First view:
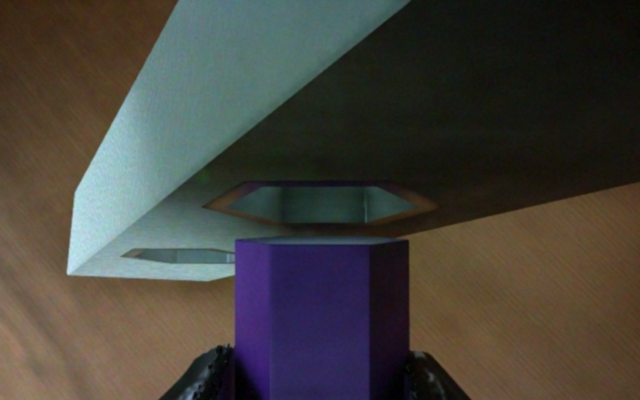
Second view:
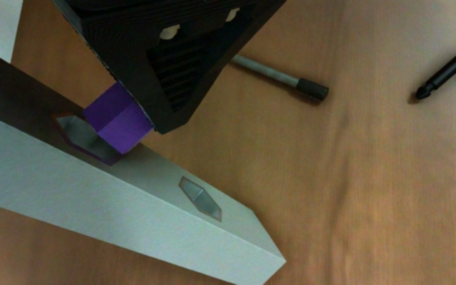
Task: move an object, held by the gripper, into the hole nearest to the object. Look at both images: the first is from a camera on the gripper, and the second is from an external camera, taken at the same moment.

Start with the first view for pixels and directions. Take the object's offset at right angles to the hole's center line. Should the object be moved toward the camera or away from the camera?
toward the camera
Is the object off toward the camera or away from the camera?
away from the camera
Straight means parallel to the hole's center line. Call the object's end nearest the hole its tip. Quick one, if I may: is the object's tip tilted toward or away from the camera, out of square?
Toward
